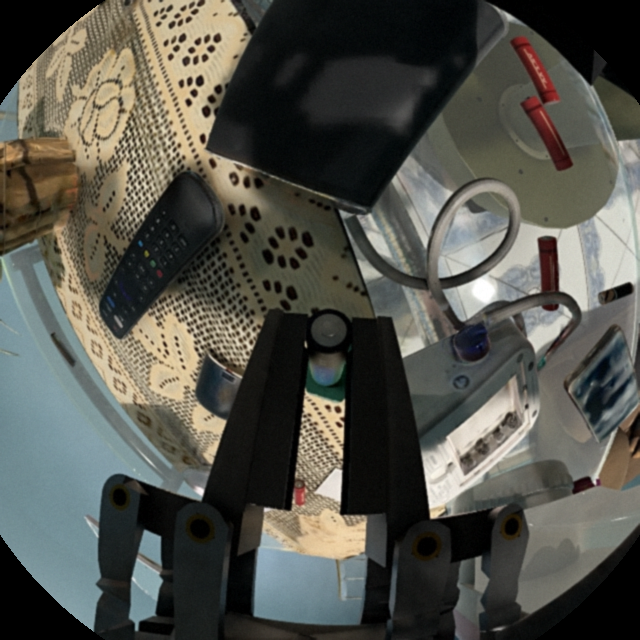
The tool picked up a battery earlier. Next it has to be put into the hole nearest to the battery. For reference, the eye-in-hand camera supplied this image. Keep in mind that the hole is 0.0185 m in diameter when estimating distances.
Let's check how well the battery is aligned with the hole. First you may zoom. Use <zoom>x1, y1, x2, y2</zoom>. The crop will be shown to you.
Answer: <zoom>290, 300, 390, 400</zoom>
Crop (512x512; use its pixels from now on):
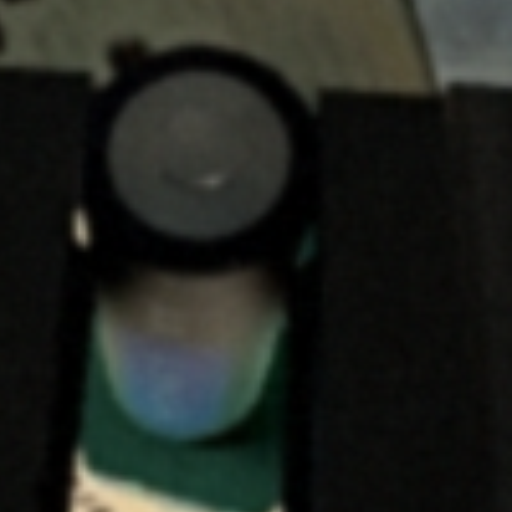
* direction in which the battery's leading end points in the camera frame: [0.01, 0.42, 0.91]
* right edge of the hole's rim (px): (321, 346)
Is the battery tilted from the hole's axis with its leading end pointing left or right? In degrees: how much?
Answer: 0°
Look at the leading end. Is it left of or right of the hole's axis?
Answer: left
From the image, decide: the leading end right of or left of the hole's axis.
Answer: left
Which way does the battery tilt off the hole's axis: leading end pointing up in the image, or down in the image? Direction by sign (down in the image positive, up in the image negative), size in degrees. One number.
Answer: 6
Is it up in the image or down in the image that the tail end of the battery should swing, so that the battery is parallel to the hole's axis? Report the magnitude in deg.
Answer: down, 6°
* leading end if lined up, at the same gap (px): (219, 345)
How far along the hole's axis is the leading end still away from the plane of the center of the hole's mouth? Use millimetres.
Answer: Can't tell exactly from nearly end-on: about 0 to 12 mm. A side view would help.
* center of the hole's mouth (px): (219, 347)
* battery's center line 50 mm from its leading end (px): (199, 144)
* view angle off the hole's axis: 9°
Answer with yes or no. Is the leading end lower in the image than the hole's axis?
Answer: yes
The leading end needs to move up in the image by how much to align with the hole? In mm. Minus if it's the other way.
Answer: 2
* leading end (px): (186, 363)
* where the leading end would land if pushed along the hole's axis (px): (186, 365)
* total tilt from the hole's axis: 6°
